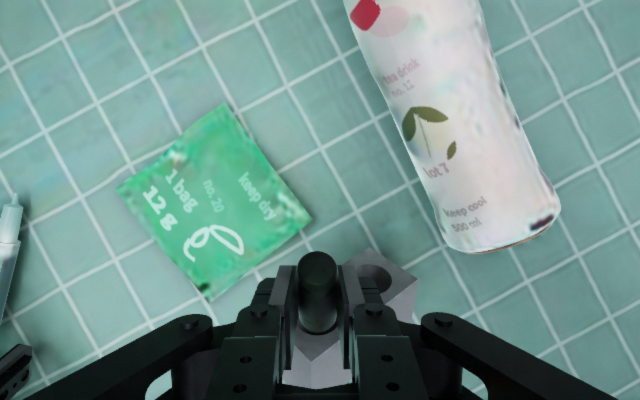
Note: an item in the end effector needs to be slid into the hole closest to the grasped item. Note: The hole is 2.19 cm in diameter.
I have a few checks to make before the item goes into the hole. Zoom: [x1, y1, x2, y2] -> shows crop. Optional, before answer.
[200, 130, 470, 400]
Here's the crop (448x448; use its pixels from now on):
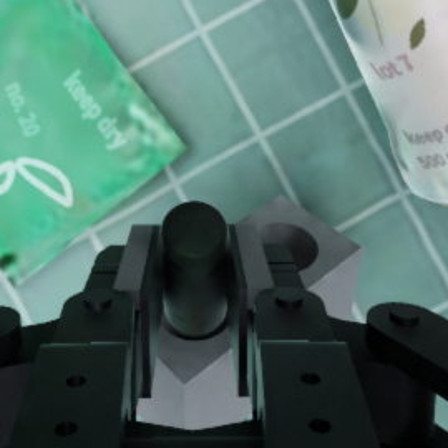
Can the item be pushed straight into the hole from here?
No. Tilt the item's rear end 19° further from the camera, pivoting on its leading end. Shift the item 10.1 mm further from the camera. Then push it straight in.
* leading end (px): (195, 305)
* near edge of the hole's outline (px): (195, 341)
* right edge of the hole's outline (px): (234, 307)
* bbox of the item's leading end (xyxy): [164, 275, 226, 336]
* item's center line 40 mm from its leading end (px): (193, 232)
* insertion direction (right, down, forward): [0.00, 0.83, 0.55]
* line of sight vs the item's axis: 22°
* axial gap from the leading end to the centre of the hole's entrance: 13.2 mm
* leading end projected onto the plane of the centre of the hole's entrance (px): (195, 338)
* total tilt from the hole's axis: 19°
